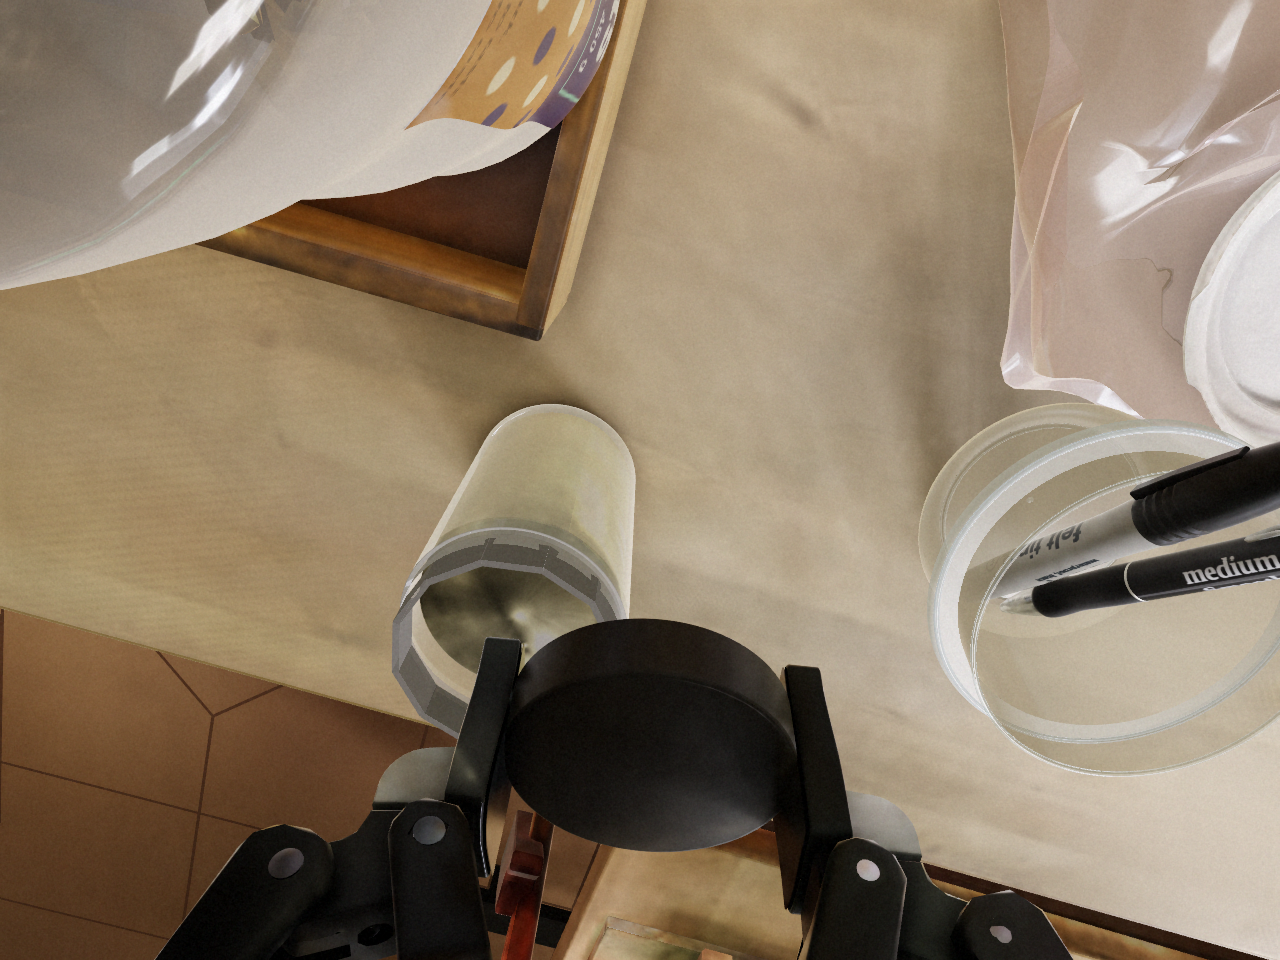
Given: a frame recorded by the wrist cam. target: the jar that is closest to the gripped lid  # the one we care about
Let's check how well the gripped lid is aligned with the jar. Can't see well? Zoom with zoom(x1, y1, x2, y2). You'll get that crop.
zoom(300, 190, 1070, 960)
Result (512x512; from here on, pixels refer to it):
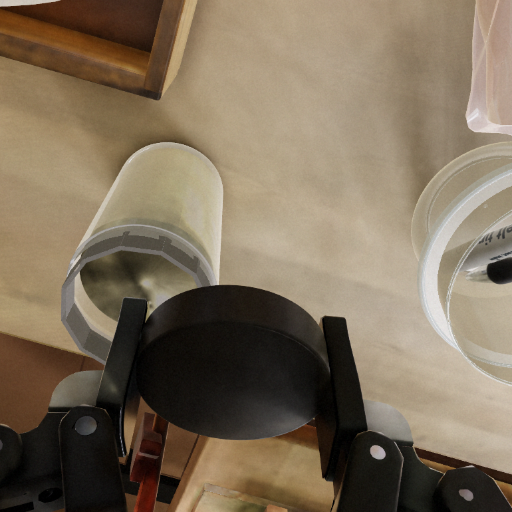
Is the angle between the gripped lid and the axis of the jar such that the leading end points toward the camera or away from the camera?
toward
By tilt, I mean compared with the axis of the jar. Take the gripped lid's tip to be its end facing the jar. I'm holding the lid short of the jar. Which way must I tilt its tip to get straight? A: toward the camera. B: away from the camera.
B
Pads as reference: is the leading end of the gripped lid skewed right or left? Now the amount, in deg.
0 degrees
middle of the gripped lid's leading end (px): (233, 348)
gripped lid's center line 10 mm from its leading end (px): (232, 378)
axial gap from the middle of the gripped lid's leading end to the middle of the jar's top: 11.1 mm
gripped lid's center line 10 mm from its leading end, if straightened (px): (232, 372)
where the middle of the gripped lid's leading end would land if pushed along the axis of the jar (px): (234, 324)
